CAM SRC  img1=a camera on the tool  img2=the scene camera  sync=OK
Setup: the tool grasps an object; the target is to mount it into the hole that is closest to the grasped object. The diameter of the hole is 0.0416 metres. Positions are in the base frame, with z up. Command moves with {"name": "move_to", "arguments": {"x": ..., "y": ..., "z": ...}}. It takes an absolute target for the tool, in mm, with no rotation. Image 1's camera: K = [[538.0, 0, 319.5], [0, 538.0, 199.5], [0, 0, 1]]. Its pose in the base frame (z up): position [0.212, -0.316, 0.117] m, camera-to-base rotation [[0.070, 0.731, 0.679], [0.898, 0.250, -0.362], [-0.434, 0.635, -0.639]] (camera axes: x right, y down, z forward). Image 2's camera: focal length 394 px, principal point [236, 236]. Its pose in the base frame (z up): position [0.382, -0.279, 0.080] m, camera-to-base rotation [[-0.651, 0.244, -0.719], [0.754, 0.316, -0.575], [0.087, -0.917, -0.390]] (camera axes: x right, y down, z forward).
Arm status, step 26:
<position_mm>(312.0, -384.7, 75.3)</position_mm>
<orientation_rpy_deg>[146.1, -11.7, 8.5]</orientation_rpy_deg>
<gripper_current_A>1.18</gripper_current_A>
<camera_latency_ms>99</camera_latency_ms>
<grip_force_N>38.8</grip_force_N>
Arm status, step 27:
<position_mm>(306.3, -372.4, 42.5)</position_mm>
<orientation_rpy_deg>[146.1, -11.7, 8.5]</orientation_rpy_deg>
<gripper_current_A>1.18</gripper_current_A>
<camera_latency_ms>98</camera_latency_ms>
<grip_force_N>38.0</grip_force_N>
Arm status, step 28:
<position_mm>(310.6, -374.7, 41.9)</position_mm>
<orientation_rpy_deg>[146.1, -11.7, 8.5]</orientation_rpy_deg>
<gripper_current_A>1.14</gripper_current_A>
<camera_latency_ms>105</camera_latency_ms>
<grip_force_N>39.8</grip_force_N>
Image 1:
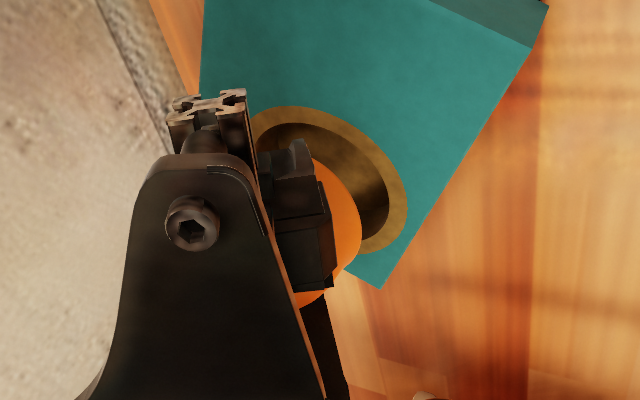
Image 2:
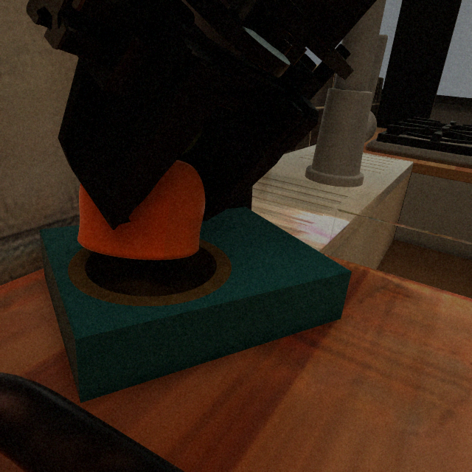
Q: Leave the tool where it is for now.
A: {"name": "move_to", "arguments": {"x": 310.6, "y": -374.7, "z": 41.9}}
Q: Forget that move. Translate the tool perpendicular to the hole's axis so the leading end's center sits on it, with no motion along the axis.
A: {"name": "move_to", "arguments": {"x": 306.7, "y": -373.5, "z": 41.9}}
